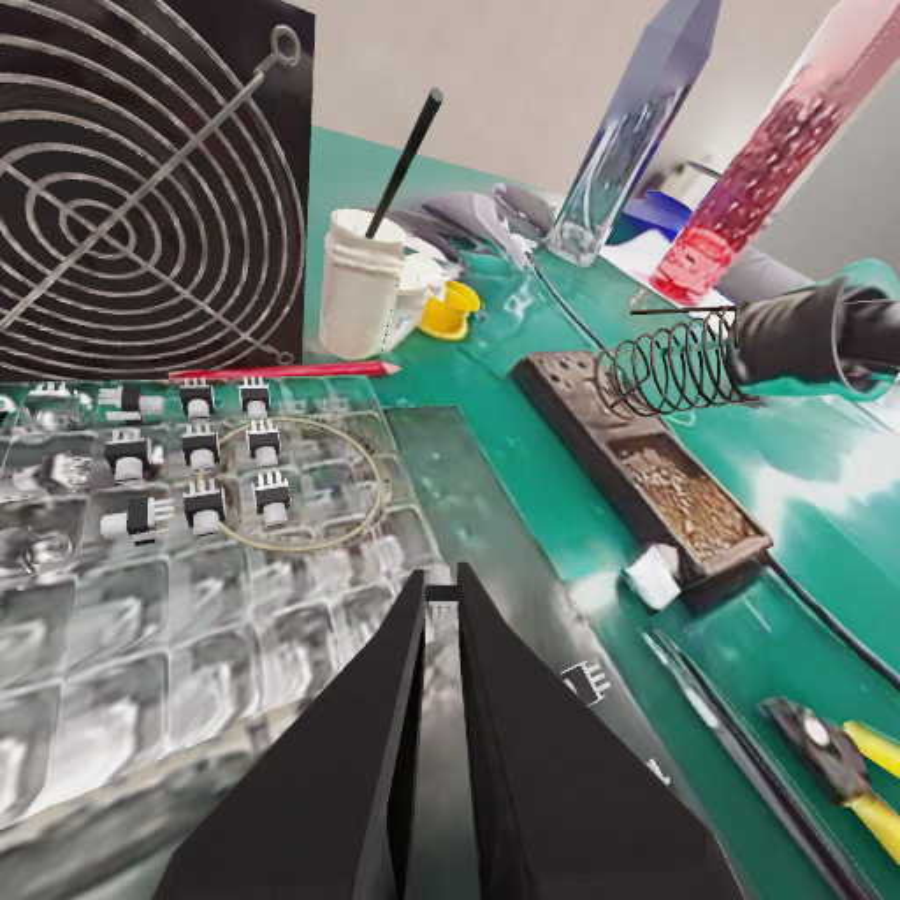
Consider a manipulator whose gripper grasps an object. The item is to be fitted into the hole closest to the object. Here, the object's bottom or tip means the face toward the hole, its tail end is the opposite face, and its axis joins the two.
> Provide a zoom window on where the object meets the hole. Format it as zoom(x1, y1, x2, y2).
zoom(370, 490, 580, 700)
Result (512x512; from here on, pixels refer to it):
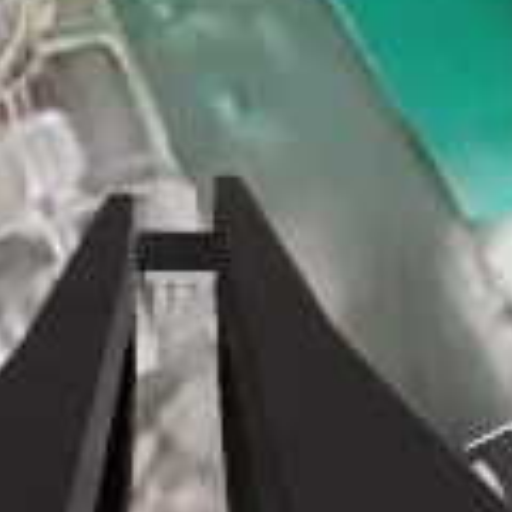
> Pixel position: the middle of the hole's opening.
(142, 257)
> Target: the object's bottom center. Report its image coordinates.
(164, 266)
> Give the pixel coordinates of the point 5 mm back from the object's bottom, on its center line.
(173, 258)
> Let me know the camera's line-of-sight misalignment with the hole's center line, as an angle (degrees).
26
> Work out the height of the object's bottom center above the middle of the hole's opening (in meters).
0.0027
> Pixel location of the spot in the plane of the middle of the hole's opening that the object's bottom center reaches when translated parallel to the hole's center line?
(158, 274)
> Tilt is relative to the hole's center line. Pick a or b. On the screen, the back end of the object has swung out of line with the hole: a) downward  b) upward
a
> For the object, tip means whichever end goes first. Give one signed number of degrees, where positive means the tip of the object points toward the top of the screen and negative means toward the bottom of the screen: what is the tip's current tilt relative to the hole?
11
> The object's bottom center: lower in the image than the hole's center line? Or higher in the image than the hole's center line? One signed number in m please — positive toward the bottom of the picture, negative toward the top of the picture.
0.0019
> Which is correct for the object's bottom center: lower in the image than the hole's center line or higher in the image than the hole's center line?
Lower
